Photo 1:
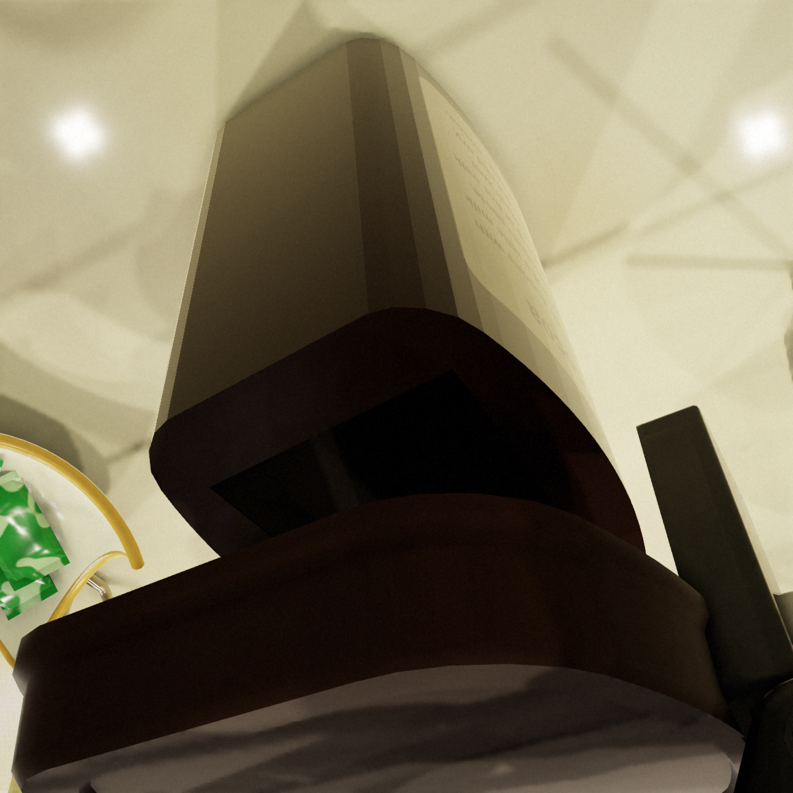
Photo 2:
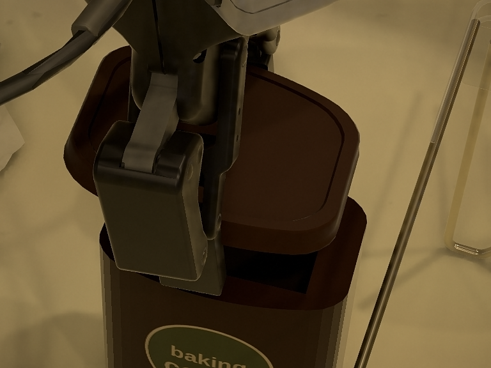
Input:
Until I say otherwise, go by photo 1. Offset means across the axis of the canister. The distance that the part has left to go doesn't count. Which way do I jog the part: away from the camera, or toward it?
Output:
away

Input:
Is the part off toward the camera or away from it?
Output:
toward

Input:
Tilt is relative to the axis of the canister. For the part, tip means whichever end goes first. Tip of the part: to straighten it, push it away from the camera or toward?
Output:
Away

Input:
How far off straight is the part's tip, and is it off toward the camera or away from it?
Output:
8°, toward the camera

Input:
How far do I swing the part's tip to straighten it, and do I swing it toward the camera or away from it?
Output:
8°, away from the camera
